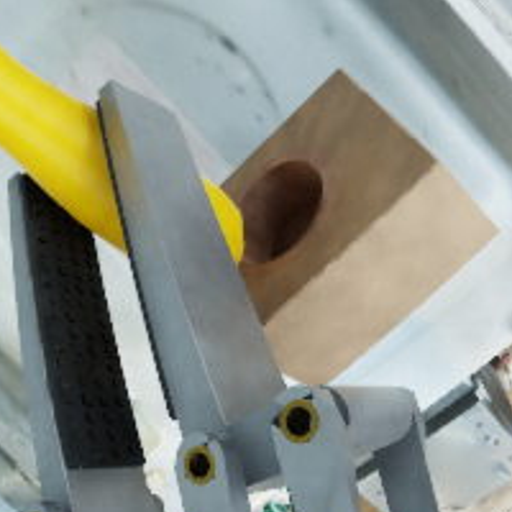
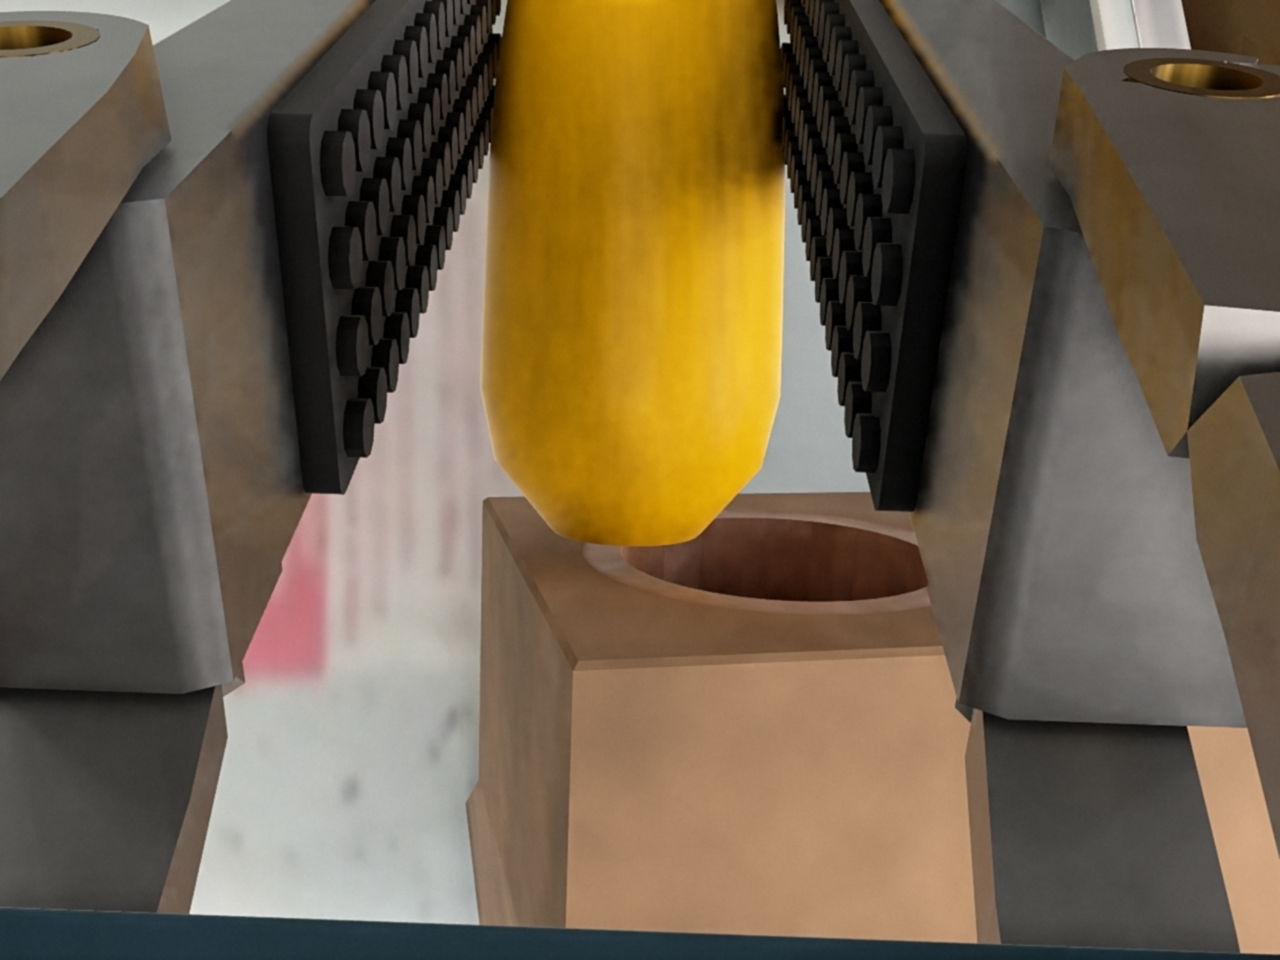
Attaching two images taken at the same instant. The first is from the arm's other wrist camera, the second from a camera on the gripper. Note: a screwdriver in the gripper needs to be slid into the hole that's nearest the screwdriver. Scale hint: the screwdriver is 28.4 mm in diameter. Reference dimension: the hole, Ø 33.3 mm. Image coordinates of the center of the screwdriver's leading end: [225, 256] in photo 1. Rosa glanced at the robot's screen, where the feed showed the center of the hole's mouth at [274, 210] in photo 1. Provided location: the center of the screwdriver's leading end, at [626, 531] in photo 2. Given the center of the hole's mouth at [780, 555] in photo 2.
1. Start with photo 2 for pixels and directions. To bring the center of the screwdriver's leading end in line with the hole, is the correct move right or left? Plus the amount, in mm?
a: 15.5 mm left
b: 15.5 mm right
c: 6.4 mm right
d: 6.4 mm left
b

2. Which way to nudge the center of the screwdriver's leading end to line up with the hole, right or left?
right

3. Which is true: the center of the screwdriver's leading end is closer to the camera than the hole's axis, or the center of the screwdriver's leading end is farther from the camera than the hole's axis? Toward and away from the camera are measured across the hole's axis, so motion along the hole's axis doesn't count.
closer

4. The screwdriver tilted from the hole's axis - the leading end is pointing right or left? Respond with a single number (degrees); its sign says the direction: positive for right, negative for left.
+1.0

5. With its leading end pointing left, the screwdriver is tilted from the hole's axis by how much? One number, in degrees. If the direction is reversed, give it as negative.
-1.0

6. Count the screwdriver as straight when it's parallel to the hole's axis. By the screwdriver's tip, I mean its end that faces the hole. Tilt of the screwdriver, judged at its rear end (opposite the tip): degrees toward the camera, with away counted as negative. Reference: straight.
-1.7°

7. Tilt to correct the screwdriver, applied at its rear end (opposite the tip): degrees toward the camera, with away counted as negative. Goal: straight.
1.7°

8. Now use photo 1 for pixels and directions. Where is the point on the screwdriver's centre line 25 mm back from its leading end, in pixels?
[157, 211]

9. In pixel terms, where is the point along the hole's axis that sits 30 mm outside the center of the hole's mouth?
[198, 152]

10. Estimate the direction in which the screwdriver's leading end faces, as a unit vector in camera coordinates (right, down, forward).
[0.68, 0.54, 0.50]

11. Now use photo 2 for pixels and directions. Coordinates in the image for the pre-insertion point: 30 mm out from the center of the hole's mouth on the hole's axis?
[797, 264]

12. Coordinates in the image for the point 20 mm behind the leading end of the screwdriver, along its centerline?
[630, 324]

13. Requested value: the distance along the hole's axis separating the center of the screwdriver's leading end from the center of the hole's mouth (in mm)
4.2

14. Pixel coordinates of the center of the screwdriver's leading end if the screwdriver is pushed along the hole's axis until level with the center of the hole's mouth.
[625, 572]

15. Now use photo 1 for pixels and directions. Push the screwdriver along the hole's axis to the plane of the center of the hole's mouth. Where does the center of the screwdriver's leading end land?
[235, 263]
